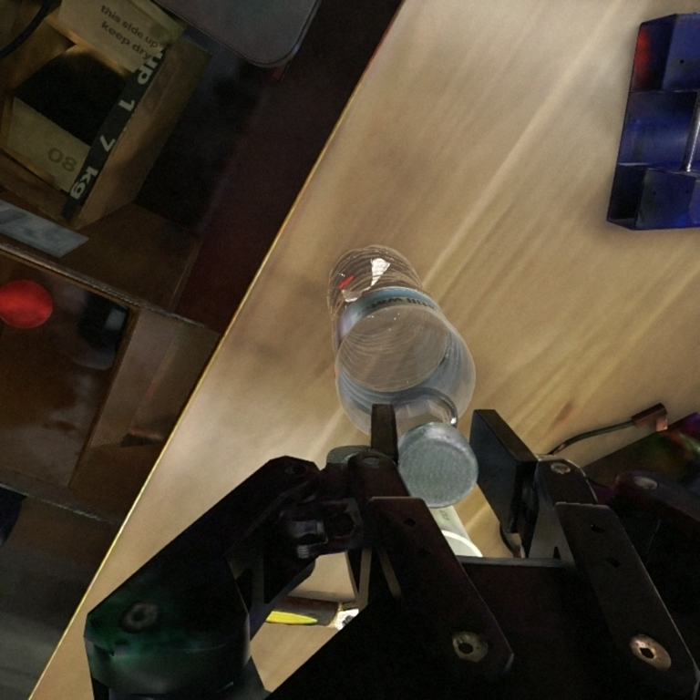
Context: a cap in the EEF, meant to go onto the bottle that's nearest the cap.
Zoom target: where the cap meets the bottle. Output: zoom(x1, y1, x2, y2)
zoom(330, 350, 520, 540)
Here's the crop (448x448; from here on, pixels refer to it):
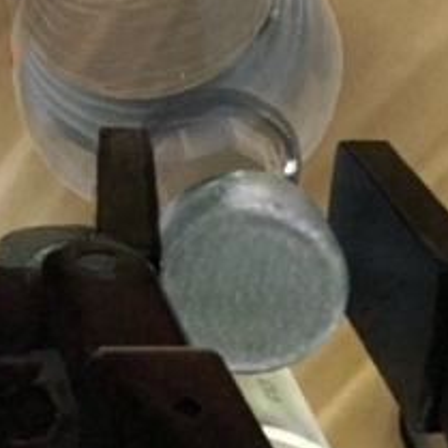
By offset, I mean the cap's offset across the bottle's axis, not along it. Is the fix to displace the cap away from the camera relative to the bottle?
Yes
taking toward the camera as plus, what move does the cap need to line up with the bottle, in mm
-6.5 mm
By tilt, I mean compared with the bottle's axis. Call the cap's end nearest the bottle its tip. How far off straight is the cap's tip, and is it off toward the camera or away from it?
4.4°, away from the camera
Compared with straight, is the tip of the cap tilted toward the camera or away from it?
The tip is tilted 4.4° away from the camera.
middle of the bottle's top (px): (222, 200)
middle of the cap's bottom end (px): (240, 253)
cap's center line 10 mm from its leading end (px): (253, 296)
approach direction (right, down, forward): [-0.06, -0.42, 0.91]
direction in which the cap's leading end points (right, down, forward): [-0.02, -0.36, 0.93]
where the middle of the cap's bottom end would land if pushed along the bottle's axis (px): (211, 167)
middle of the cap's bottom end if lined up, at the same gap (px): (252, 289)
